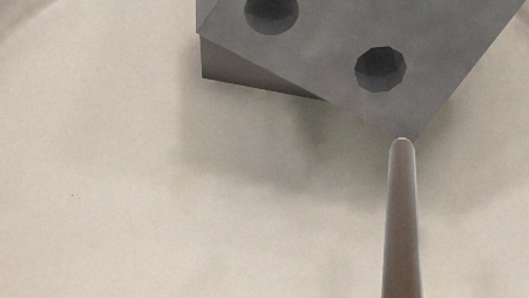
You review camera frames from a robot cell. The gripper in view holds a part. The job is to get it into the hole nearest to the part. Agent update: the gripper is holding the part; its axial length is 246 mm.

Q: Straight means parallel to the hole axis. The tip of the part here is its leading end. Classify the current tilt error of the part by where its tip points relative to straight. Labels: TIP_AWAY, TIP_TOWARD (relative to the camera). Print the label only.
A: TIP_AWAY

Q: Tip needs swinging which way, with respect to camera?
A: Toward the camera.

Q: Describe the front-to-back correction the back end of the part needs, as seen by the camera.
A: Leaning away from the camera

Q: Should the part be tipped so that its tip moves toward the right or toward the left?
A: Its tip should move toward the left.

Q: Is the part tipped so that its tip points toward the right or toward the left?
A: Its tip points toward the right.

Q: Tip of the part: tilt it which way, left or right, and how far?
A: 5.9° to the left

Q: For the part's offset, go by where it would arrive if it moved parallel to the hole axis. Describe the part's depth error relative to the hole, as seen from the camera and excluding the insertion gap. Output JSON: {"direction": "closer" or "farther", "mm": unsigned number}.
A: {"direction": "farther", "mm": 1.8}

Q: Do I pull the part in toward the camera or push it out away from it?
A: Pull it in toward the camera, 1.8 mm.

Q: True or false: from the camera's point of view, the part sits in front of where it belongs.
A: False
